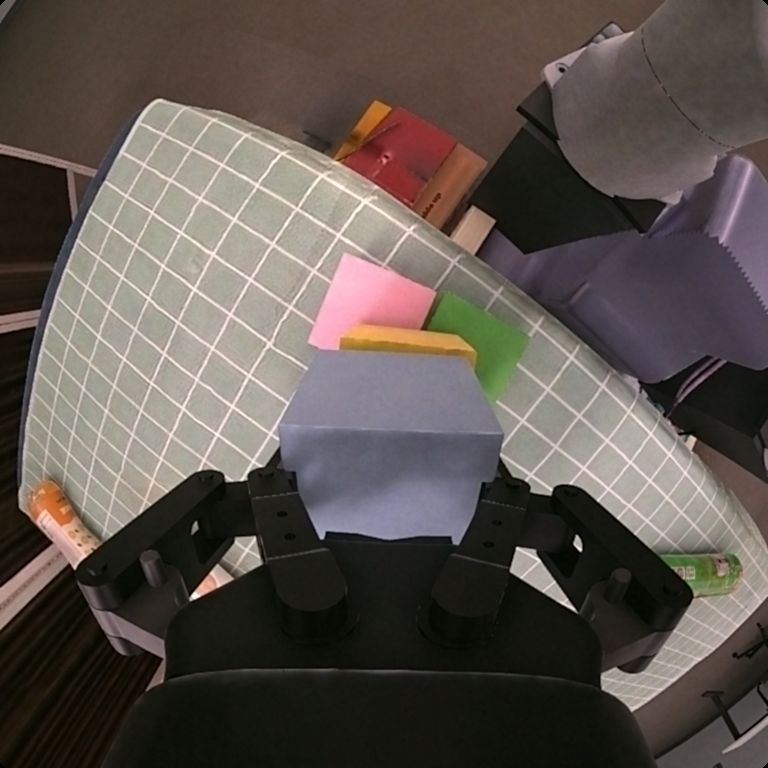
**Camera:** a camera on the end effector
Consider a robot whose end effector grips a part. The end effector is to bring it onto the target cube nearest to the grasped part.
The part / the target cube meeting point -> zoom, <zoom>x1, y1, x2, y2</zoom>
<zoom>190, 280, 530, 620</zoom>
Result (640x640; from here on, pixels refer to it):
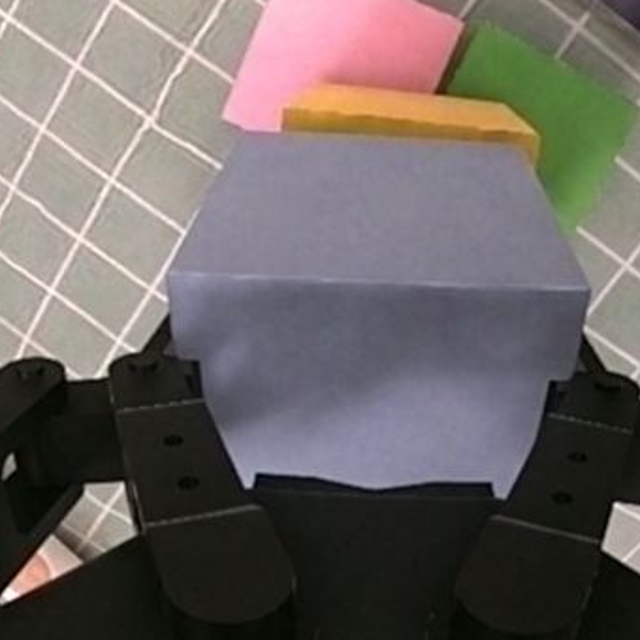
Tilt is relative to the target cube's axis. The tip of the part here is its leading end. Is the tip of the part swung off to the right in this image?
No.
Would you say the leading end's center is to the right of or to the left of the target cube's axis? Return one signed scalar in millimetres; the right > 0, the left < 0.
-5
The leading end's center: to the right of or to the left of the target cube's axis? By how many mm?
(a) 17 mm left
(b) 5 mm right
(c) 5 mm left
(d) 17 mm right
c
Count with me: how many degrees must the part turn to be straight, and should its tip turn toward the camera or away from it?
10 degrees, away from the camera.
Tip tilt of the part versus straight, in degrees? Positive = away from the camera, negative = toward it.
-10°
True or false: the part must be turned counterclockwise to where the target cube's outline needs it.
False
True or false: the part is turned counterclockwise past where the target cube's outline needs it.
True
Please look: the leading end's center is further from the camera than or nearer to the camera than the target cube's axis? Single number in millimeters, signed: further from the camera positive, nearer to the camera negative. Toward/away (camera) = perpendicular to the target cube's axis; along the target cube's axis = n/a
1
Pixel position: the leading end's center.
(376, 258)
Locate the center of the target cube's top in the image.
(397, 245)
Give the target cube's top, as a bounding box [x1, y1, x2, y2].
[266, 106, 541, 369]
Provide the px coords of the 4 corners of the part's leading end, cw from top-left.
(242, 128), (523, 141), (489, 365), (252, 354)
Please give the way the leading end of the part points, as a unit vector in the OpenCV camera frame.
[0.03, -0.41, 0.91]
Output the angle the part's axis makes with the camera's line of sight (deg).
29 degrees
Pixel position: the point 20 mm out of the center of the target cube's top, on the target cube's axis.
(397, 270)
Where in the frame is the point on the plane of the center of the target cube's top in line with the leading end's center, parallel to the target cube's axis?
(378, 247)
